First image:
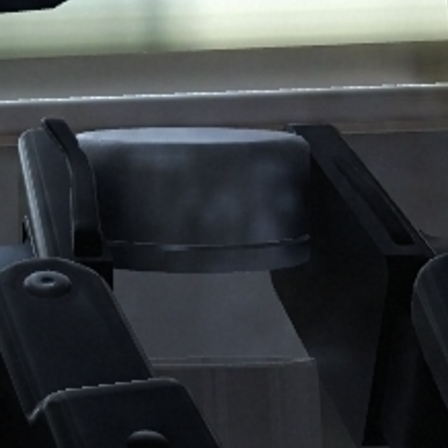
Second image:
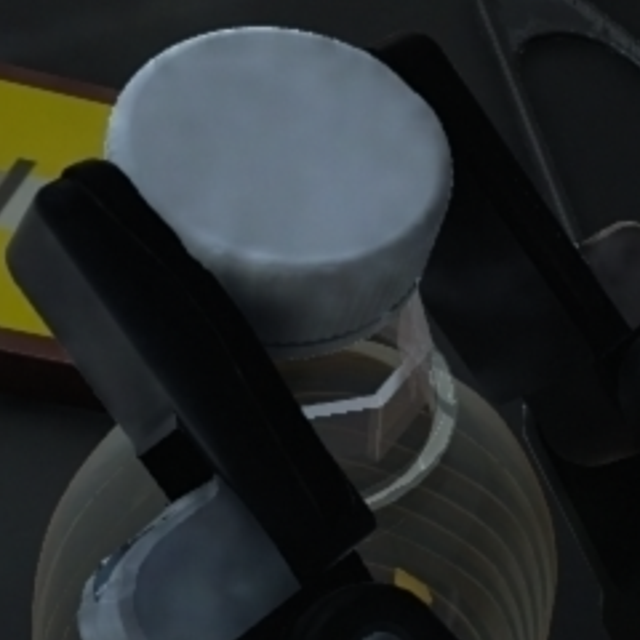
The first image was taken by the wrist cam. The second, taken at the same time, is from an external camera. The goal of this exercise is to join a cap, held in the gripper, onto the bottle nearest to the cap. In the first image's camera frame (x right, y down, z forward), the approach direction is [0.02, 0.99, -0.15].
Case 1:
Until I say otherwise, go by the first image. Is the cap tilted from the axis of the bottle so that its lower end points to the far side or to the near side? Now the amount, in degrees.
10° to the far side
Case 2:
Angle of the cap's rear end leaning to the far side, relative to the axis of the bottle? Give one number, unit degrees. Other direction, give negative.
-10
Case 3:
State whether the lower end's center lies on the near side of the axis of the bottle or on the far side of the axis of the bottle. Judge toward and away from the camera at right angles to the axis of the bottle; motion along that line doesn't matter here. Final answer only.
far side
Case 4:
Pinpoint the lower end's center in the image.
(186, 254)
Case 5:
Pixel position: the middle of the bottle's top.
(212, 360)
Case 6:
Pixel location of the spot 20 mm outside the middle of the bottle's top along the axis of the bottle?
(204, 184)
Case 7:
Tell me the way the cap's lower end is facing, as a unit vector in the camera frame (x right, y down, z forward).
[0.01, 1.00, 0.03]
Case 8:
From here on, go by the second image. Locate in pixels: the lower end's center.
(273, 230)
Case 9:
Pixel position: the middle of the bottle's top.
(317, 327)
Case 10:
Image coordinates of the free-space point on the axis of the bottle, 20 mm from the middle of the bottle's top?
(320, 192)
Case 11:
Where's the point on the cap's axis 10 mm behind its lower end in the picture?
(286, 168)
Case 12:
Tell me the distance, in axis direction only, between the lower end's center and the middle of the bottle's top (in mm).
12.1
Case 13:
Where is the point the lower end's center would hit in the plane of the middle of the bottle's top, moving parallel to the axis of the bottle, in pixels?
(275, 309)
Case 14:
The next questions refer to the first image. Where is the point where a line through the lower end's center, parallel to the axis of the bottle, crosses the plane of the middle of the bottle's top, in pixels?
(191, 358)
